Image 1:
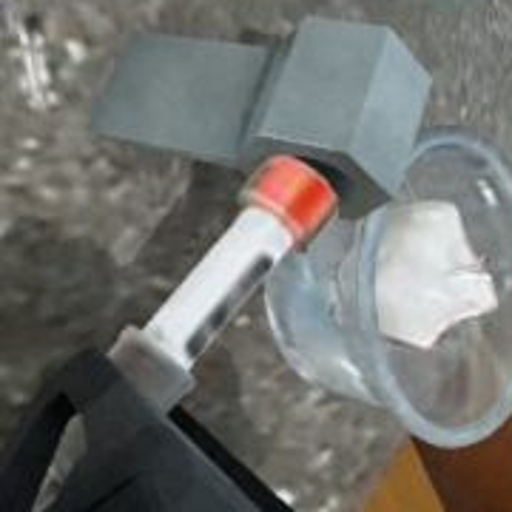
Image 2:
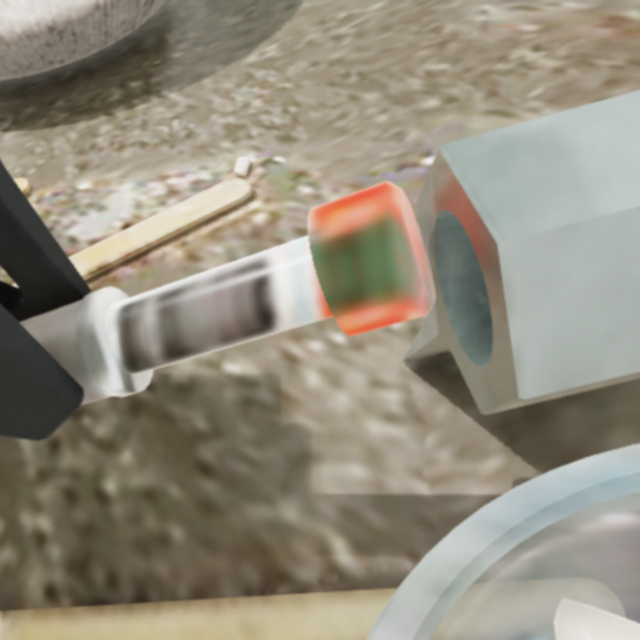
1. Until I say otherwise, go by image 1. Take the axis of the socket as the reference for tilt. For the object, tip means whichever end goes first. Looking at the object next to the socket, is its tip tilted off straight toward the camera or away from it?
Its tip is tilted off toward the camera.
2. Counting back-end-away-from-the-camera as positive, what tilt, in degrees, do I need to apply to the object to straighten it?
-3 degrees
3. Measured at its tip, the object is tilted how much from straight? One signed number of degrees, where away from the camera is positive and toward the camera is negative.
-3°
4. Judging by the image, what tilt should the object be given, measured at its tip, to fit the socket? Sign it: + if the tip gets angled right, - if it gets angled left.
-19°
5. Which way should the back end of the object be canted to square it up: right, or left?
It should be canted right.
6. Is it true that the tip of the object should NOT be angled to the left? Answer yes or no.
no
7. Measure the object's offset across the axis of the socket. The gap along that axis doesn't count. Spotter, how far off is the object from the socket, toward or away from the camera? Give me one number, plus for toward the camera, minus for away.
+8 mm
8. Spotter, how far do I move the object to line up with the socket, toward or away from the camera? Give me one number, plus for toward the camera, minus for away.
-8 mm
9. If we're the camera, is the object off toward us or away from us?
toward us
